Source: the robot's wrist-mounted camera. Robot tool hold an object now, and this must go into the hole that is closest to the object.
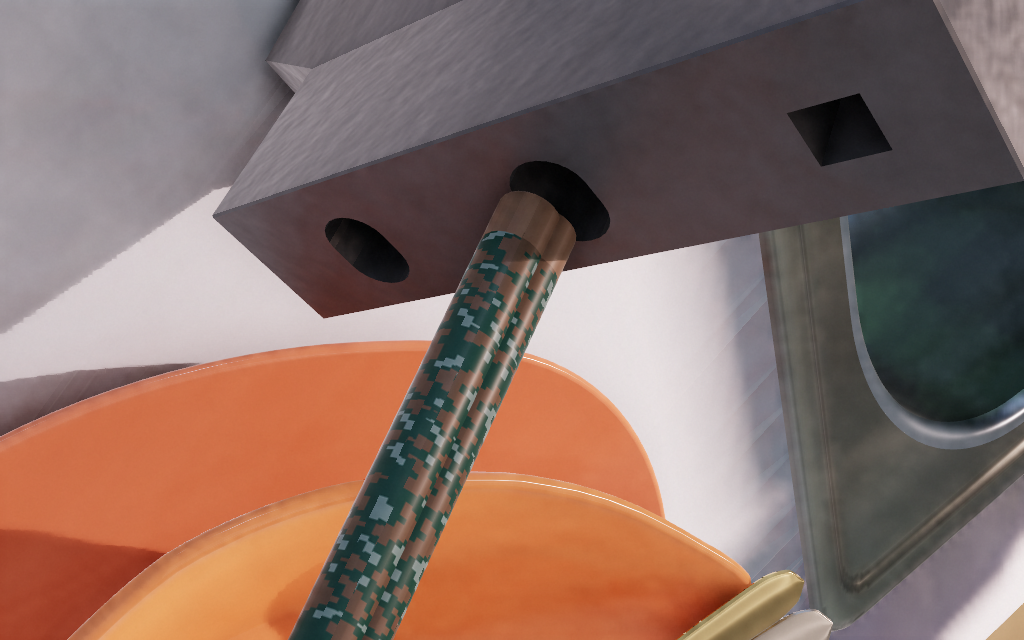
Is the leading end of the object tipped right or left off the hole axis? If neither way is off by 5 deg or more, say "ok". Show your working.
Leading end at [539, 218]
50 mm back along its center line: [400, 512]
If it were straight, that would be at [402, 510]
The difference has a component of 0.6 px left
At about 7.99 px/mm, that's 0.6 / 7.99 = 0.1 mm
Its back end leans asin(0.1 / 50) = 0° that way
=> ok

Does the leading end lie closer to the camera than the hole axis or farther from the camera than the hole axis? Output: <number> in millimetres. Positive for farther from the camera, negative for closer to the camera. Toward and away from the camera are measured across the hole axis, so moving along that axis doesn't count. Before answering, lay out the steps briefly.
Leading end at [539, 218], hole at [559, 202]
Gap along the axis ≈ 1.6 mm
Pushed straight in, it lands at [542, 210]
Its miss has a component of 14.7 px farther from the camera
Scale that way ≈ 4.13 px/mm
Offset = 14.7 / 4.13 = 3.6 mm
=> 3.6

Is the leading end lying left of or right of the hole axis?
Left

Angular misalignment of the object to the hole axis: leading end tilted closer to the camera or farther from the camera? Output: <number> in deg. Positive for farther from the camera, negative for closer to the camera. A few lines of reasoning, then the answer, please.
If it were straight, the object would be seen about 53° from end-on
It's seen about 54° from end-on
Its back end leans 54 - 53 = 1° farther from the camera, so its leading end points closer to the camera
=> -1
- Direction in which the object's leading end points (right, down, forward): [0.36, -0.78, 0.51]
